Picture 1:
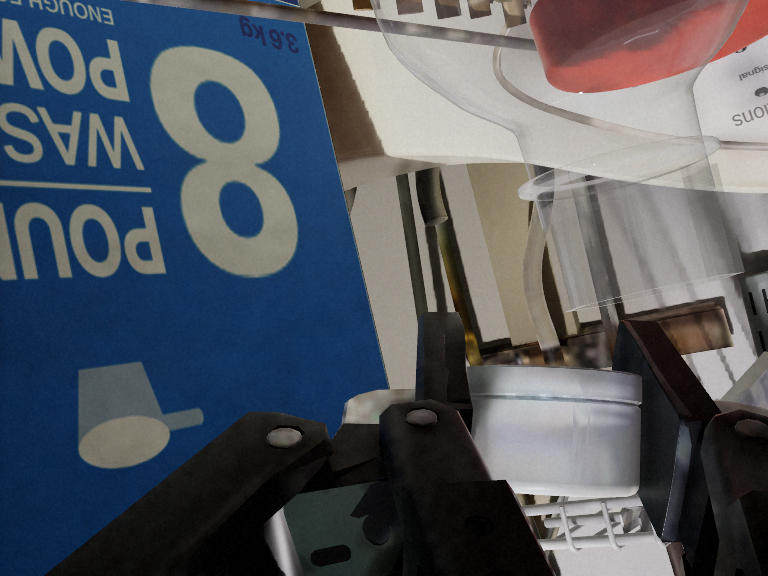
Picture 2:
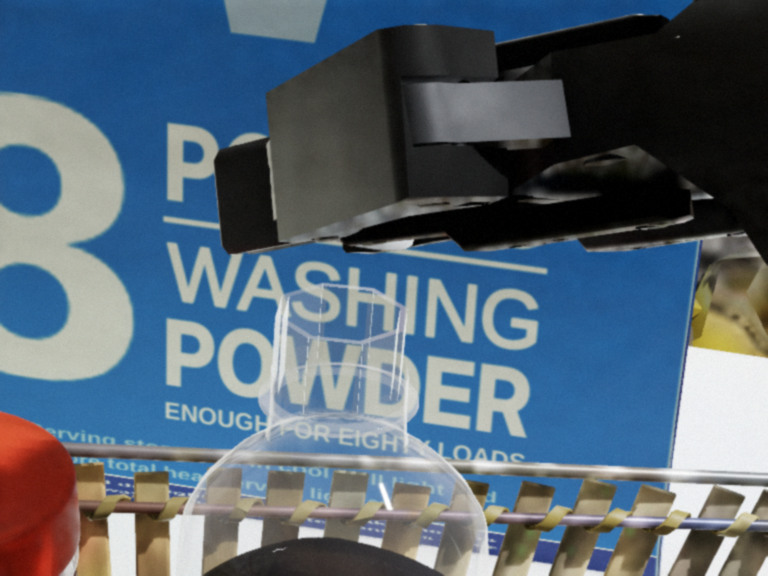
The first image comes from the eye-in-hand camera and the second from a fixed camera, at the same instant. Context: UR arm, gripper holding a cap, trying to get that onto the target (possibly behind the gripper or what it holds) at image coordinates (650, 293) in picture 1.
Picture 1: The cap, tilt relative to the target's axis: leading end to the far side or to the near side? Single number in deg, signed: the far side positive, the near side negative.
+7

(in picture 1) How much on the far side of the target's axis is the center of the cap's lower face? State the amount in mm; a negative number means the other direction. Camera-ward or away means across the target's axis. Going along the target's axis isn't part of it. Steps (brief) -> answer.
Picture 1: leading end at [547, 373], target at [650, 293]
Picture 2: leading end at [337, 220], target at [342, 312]
Let g be the gap along the axis, d the offset away from picture 1's camera, and s the offset to the right in picture 1
s ≈ -18.5 mm
In picture 1 it looks 9.4 mm out along the axis: 1.0 g + 0.04 d = 9.4
In picture 2 it looks -2.4 mm across the axis (right is positive): -0.83 d - 0.55 s = -2.4
Solving: g = 8.8 mm, d = 15.2 mm
Answer: +15.2

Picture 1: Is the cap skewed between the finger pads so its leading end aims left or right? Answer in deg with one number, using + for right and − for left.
+1

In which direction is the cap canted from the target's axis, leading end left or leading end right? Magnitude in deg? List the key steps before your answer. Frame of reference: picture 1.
Leading end at [547, 373]
10 mm back along its center line: [545, 433]
If it were straight, that would be at [560, 431]
The difference has a component of 14.2 px left
At about 6.02 px/mm, that's 14.2 / 6.02 = 2.4 mm
Its tail end leans asin(2.4 / 10) = 14° that way, so its leading end points right
Answer: 14° right
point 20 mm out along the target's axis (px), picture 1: [682, 425]
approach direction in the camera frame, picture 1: [-0.21, -0.97, 0.10]
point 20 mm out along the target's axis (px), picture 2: [349, 218]
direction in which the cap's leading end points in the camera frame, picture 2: [-0.30, 0.91, 0.29]
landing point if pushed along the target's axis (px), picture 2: [334, 259]
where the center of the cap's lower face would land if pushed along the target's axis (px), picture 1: [535, 322]

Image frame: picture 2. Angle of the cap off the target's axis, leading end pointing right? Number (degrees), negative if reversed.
-13

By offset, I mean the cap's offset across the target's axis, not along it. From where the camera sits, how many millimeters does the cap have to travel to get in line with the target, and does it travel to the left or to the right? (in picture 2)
2.4 mm, to the right

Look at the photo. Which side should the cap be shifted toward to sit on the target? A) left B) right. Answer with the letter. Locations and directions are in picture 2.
B
